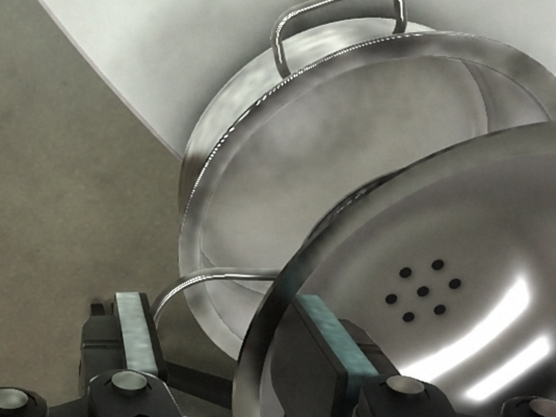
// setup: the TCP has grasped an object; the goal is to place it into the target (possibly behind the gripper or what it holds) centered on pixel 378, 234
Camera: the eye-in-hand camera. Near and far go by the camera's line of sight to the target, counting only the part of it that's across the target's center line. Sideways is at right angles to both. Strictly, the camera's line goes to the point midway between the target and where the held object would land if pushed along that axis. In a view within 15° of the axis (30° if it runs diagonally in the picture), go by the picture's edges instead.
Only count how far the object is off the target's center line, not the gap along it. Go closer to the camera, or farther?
Closer.
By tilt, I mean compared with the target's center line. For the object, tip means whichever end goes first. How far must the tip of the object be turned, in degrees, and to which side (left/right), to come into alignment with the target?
2 degrees, right
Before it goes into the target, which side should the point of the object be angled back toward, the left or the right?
It should be angled back toward the right.
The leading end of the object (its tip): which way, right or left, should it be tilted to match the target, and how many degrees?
Right, 2°
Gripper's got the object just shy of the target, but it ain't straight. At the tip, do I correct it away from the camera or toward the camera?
Toward
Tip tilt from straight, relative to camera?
4° away from the camera.
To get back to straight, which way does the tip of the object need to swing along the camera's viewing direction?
Toward the camera
